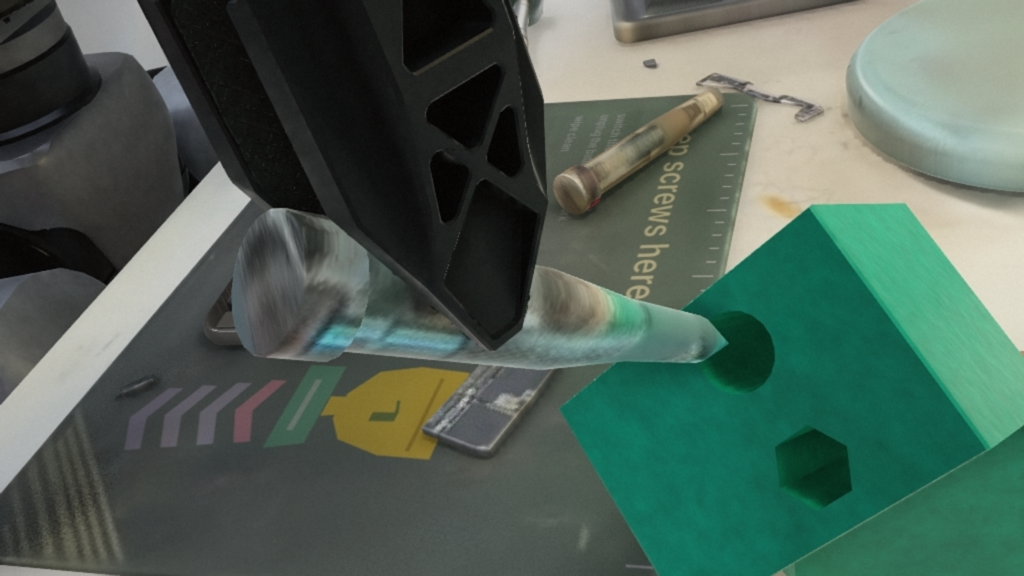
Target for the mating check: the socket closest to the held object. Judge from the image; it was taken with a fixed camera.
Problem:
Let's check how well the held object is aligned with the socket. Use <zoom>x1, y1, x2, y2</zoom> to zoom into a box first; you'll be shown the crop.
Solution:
<zoom>500, 200, 830, 530</zoom>
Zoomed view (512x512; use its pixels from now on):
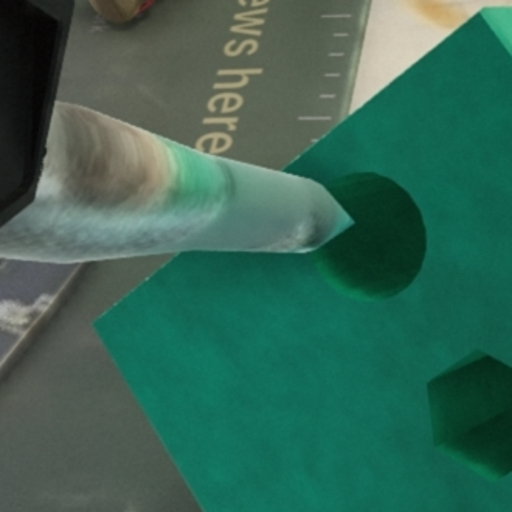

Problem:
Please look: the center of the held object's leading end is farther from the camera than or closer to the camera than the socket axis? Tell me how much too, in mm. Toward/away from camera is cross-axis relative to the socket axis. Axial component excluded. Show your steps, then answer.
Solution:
Leading end at (355, 222), socket at (365, 236)
Gap along the axis ≈ 2.9 mm
Pushed straight in, it lands at (366, 219)
Its miss has a component of 5.9 px closer to the camera
Scale that way ≈ 8.02 px/mm
Offset = 5.9 / 8.02 = 0.7 mm
Answer: 0.7 mm closer

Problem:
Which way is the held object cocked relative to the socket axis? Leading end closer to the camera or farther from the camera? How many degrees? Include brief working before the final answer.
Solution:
Leading end at (355, 222)
30 mm back along its center line: (170, 198)
If it were straight, that would be at (216, 255)
The difference has a component of 35.6 px farther from the camera
At about 8.59 px/mm, that's 35.6 / 8.59 = 4.1 mm
Its rear end leans asin(4.1 / 30) = 8° that way, so its leading end points closer to the camera
Answer: 8° closer

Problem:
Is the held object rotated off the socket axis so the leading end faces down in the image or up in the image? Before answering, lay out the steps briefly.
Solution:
Leading end at (355, 222)
30 mm back along its center line: (170, 198)
If it were straight, that would be at (216, 255)
The difference has a component of 68.0 px up in the image
At about 10.16 px/mm, that's 68.0 / 10.16 = 6.7 mm
Its rear end leans asin(6.7 / 30) = 13° that way, so its leading end points down in the image
Answer: down

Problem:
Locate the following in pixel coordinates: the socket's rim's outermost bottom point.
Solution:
(382, 300)

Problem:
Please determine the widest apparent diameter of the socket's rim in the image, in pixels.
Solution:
131

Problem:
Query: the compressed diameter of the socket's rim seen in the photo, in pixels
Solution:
117

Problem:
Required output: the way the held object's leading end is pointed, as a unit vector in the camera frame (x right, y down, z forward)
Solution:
[0.75, 0.12, 0.65]

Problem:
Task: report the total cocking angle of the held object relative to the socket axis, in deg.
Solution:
15
